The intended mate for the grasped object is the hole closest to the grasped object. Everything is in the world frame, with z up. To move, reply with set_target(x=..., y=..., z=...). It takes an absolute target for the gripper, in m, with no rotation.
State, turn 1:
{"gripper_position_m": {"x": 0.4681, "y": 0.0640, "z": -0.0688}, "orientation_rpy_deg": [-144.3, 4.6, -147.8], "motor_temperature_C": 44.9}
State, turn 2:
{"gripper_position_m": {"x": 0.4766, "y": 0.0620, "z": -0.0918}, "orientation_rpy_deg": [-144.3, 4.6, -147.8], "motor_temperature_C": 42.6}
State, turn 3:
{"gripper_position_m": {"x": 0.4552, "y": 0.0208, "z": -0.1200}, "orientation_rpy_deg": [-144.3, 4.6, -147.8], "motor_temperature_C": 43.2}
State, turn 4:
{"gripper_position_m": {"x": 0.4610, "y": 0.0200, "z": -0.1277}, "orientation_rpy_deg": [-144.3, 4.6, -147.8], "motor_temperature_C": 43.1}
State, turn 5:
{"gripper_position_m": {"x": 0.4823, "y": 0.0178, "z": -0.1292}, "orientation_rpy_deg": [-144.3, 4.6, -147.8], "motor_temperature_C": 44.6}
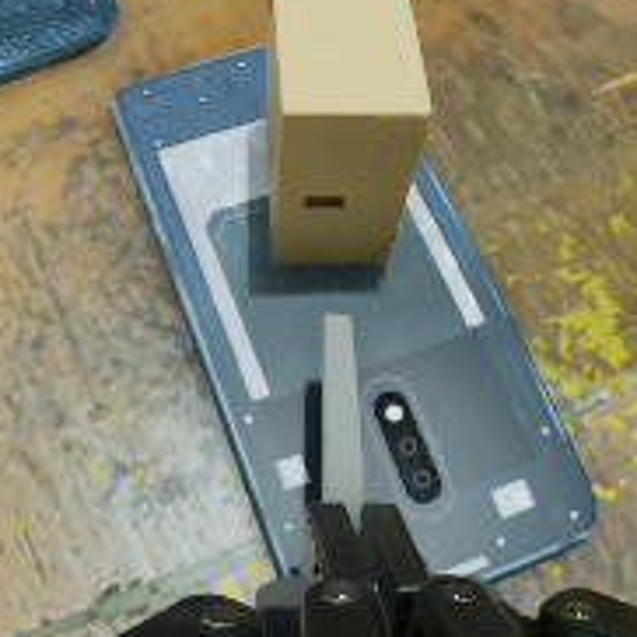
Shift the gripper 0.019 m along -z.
set_target(x=0.4823, y=0.0178, z=-0.1482)
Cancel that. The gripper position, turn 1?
{"x": 0.4681, "y": 0.0640, "z": -0.0688}
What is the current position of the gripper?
{"x": 0.4823, "y": 0.0178, "z": -0.1292}
